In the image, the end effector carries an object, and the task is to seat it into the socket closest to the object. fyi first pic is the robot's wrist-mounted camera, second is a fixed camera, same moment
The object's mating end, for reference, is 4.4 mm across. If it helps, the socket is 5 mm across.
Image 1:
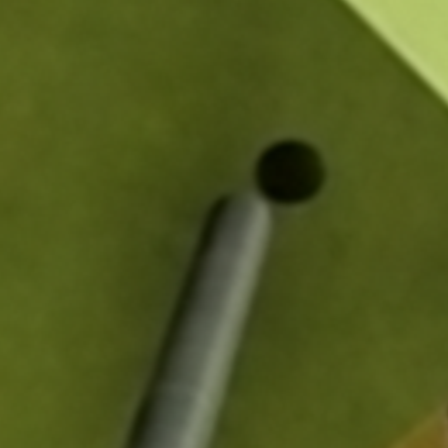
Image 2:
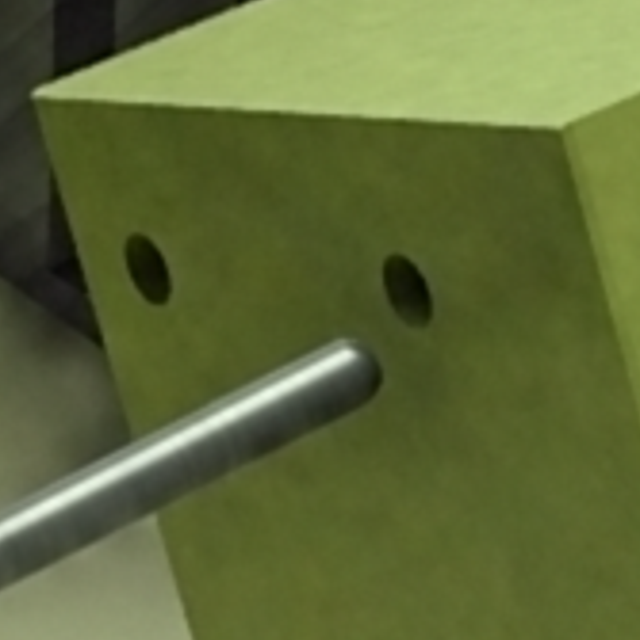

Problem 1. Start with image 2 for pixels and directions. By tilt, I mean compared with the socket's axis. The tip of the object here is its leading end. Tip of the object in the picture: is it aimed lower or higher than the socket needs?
higher
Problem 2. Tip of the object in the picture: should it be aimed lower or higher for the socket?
lower
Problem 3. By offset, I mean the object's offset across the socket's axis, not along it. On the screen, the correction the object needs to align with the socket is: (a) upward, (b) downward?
(a) upward
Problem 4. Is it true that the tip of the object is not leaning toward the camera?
No
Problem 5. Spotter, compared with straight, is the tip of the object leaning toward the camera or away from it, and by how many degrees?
Toward the camera, 9°
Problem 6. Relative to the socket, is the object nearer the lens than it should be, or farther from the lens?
Farther
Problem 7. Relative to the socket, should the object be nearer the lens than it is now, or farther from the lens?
Nearer
